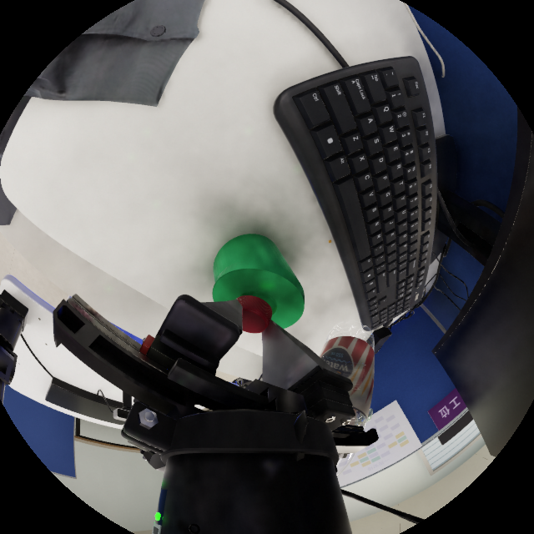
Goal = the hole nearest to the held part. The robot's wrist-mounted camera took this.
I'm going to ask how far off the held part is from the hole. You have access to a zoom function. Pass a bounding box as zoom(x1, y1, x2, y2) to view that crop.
zoom(200, 230, 300, 330)
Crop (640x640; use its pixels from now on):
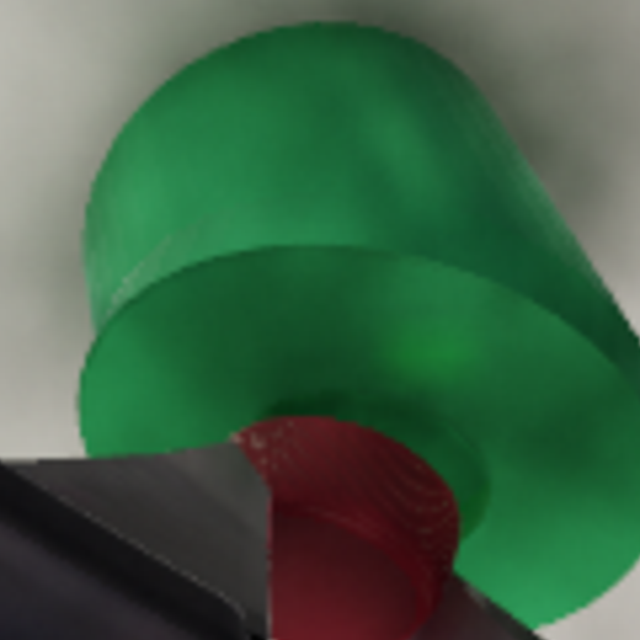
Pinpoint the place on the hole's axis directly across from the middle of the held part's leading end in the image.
(344, 557)
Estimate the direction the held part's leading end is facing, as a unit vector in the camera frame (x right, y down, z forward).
[0.19, -0.59, 0.78]
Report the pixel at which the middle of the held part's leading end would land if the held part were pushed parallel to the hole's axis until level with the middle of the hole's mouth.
(353, 431)
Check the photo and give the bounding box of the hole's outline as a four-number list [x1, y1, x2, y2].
[237, 391, 490, 559]
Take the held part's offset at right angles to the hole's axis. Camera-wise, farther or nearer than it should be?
Nearer
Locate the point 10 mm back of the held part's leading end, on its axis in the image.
(313, 572)
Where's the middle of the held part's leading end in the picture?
(334, 508)
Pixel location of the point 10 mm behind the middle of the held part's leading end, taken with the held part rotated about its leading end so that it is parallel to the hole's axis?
(317, 575)
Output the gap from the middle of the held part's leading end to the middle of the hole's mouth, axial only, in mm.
12.6
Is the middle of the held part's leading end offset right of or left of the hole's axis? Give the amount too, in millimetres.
2.6 mm left
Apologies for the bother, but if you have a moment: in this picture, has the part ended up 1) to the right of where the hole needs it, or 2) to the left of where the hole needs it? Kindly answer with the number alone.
2
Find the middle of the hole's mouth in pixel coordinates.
(362, 481)
